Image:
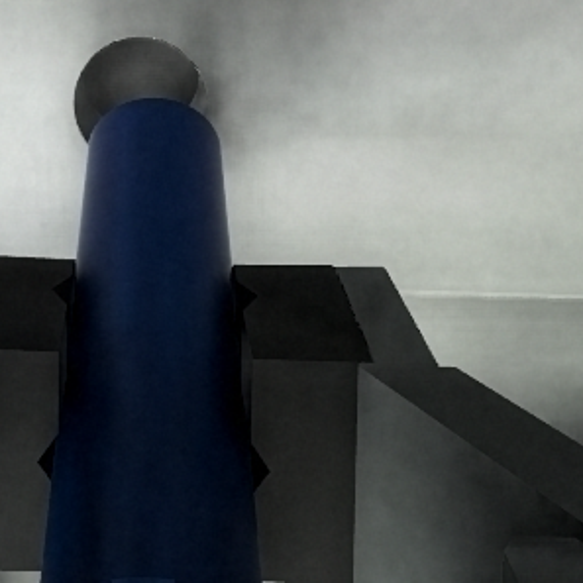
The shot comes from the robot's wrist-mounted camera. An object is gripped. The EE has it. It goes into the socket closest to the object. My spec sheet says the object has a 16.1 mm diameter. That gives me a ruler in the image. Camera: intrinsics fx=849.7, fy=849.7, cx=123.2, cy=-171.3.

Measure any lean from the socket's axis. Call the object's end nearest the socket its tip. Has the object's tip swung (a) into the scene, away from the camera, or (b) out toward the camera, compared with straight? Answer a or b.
b

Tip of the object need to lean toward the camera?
No

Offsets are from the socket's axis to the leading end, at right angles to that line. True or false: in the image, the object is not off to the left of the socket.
True

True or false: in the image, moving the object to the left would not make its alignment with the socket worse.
True

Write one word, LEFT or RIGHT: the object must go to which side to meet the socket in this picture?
LEFT

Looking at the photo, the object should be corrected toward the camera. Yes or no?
Yes
